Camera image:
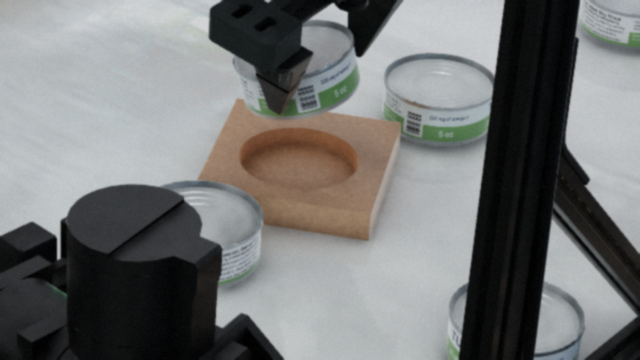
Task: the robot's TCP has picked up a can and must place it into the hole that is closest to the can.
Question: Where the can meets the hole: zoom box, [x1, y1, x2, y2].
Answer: [180, 0, 430, 250]
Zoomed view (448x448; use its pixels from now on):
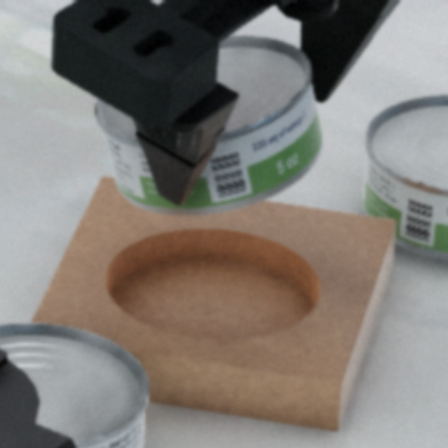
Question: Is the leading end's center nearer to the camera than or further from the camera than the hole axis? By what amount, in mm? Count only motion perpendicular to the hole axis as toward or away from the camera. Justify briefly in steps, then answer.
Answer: Leading end at (220, 166), hole at (213, 282)
Gap along the axis ≈ 43.9 mm
Pushed straight in, it lands at (214, 262)
Its miss has a component of 20.6 px further from the camera
Scale that way ≈ 1.29 px/mm
Offset = 20.6 / 1.29 = 16.0 mm
Answer: 16.0 mm further
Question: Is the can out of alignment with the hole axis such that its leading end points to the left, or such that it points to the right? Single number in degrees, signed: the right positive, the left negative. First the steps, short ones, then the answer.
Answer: Leading end at (220, 166)
10 mm back along its center line: (215, 143)
If it were straight, that would be at (222, 143)
The difference has a component of 6.5 px to the left
At about 2.56 px/mm, that's 6.5 / 2.56 = 2.5 mm
Its top leans asin(2.5 / 10) = 14° that way, so its leading end points to the right
Answer: 14
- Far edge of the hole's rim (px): (216, 229)
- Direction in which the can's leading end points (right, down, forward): [0.20, 0.84, 0.50]
